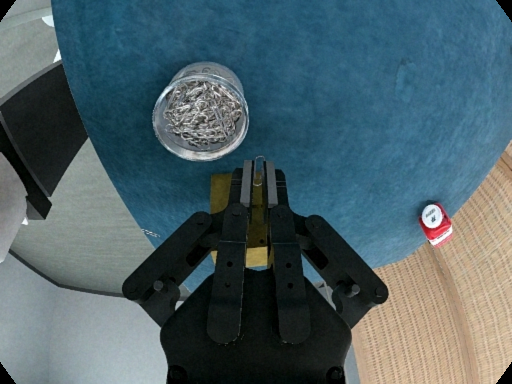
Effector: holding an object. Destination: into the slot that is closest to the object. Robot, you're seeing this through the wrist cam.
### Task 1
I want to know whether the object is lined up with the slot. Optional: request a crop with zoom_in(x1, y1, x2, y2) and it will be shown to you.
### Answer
zoom_in(220, 140, 320, 240)
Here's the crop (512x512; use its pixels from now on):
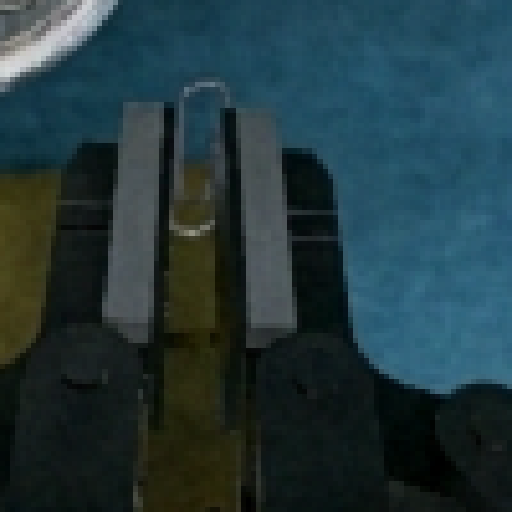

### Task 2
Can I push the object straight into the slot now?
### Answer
Yes. It's lined up and straight, so push it straight in.

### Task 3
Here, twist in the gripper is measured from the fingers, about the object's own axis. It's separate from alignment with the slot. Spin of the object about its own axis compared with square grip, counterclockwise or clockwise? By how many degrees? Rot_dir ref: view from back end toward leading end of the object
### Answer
Unclear from this view: somewhere between 4° counterclockwise and 37° counterclockwise. A closer look or another angle would help.

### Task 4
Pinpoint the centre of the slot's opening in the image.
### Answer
(185, 339)

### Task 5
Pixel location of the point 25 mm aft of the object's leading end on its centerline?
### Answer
(200, 103)

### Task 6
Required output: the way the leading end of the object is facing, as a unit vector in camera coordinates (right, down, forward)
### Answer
[-0.04, 0.65, 0.76]

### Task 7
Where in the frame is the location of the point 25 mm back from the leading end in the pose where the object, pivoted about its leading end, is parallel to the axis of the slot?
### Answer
(201, 100)

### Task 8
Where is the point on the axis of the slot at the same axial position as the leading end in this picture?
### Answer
(192, 234)

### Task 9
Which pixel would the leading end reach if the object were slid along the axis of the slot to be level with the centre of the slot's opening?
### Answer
(184, 338)
